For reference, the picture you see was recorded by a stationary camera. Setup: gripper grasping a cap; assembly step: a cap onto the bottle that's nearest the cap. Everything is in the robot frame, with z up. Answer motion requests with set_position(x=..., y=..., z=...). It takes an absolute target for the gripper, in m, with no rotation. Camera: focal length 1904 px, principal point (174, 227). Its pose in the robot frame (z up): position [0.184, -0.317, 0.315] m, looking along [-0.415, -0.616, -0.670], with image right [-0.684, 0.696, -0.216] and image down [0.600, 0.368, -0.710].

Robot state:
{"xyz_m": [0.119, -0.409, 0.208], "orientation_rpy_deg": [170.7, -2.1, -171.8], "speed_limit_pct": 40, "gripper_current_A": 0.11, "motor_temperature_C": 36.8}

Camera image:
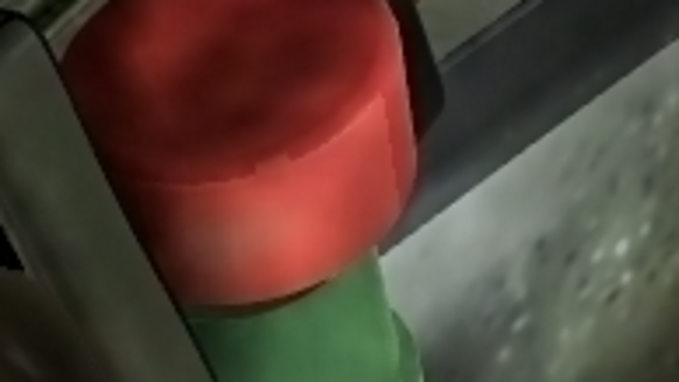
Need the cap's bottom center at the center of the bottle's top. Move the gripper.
set_position(x=0.120, y=-0.410, z=0.204)

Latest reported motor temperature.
36.8 C

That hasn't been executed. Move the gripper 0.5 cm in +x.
set_position(x=0.124, y=-0.409, z=0.208)
